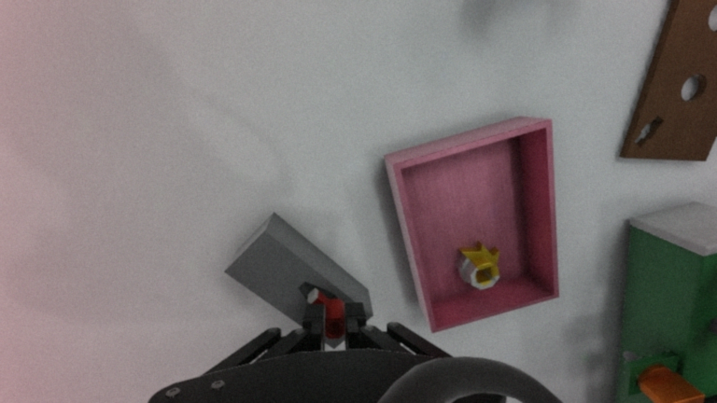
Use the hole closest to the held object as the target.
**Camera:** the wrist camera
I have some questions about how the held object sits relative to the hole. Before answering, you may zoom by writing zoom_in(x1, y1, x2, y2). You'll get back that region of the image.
zoom_in(270, 240, 370, 340)
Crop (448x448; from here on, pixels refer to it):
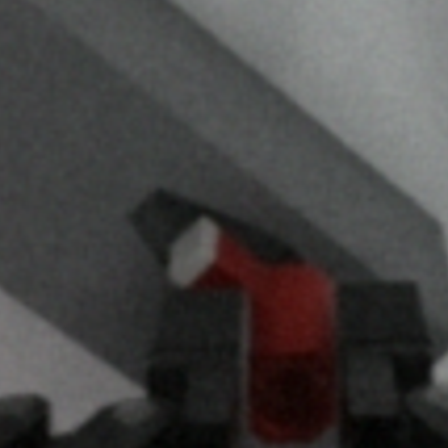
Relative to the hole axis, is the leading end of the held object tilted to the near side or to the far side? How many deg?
Far side, 2°
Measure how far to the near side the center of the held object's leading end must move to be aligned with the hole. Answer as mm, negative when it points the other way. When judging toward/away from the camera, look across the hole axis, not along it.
0.4
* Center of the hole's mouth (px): [216, 258]
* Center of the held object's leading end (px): [258, 286]
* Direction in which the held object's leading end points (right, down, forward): [-0.08, -0.29, 0.95]
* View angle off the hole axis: 37°
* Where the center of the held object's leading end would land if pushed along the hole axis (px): [258, 261]
